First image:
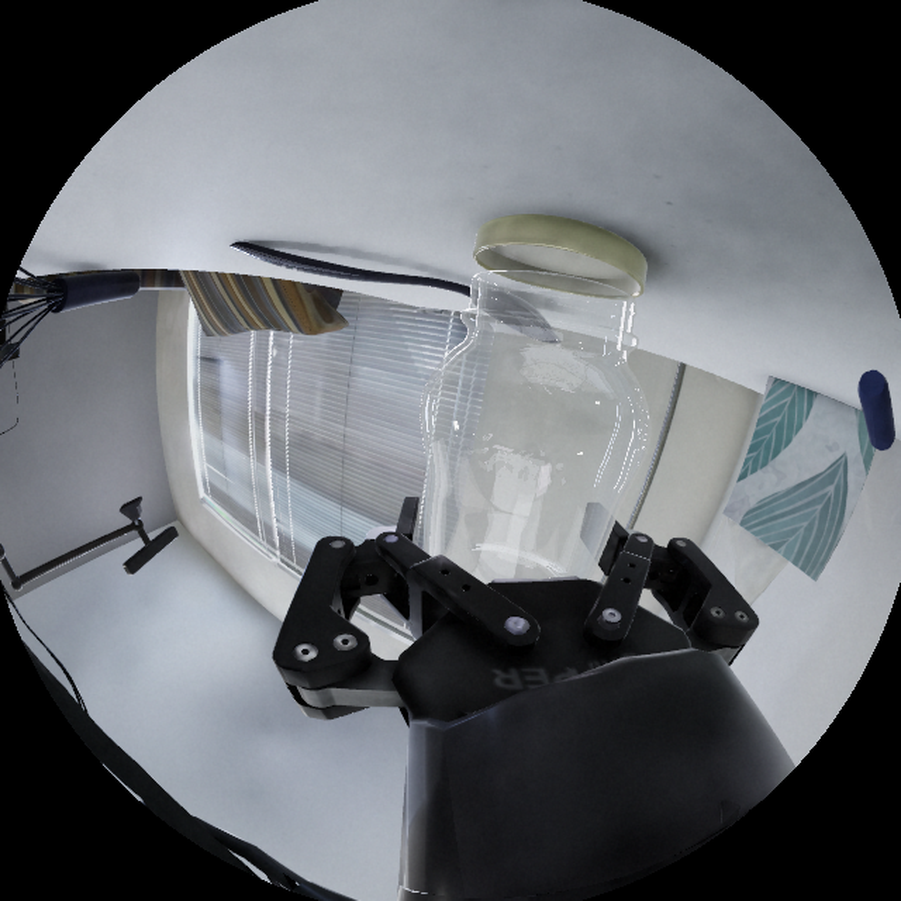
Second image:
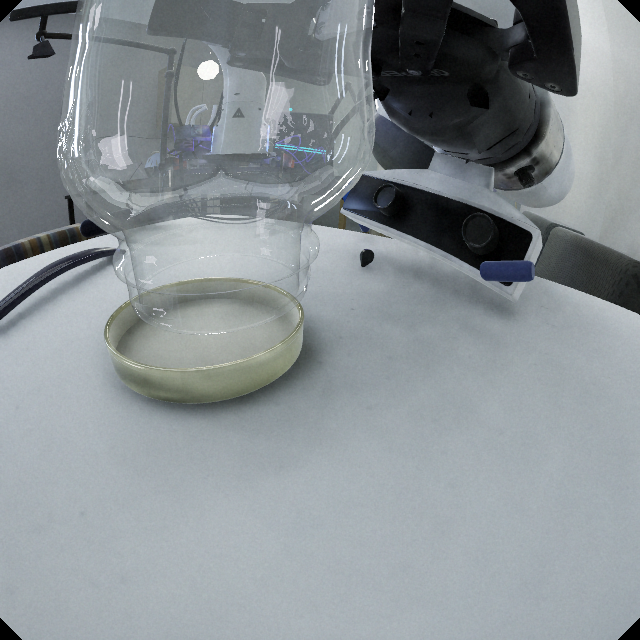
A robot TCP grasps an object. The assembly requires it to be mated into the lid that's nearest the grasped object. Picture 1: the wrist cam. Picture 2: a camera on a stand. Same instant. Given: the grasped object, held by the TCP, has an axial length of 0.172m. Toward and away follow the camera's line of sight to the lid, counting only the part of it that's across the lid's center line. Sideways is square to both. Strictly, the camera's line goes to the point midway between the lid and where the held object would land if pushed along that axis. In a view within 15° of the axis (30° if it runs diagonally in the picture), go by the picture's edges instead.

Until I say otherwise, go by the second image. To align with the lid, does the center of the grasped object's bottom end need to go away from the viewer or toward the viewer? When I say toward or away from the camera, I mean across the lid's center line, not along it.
toward
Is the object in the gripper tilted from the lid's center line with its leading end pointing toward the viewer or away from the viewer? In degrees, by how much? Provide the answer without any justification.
6° away
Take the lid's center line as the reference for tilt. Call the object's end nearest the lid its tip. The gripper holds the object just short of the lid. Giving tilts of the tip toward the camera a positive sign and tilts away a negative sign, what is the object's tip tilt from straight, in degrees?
-6°
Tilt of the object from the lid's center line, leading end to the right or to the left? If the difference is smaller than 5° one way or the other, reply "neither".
neither
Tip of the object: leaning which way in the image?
Right
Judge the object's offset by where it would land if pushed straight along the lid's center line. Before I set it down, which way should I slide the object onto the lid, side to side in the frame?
Left
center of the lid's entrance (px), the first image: [558, 274]
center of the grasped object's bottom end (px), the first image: [554, 286]
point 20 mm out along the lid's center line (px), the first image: [549, 324]
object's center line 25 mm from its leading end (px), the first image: [546, 353]
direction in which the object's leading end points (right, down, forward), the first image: [0.07, -0.92, -0.39]
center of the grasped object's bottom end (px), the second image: [218, 284]
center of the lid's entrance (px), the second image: [202, 310]
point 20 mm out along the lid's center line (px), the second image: [197, 249]
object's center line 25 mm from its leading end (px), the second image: [214, 209]
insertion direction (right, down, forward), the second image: [-0.07, 0.89, 0.45]
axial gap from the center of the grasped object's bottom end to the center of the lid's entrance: 0.0066 m
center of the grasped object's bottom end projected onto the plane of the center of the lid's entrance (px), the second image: [219, 303]
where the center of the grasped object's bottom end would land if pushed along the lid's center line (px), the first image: [557, 269]
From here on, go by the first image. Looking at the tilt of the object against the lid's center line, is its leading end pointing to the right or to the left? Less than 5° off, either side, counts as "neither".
neither
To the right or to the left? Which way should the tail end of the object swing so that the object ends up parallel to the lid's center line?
left
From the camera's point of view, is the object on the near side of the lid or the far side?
The near side.
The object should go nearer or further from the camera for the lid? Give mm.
Further, 7.5 mm.
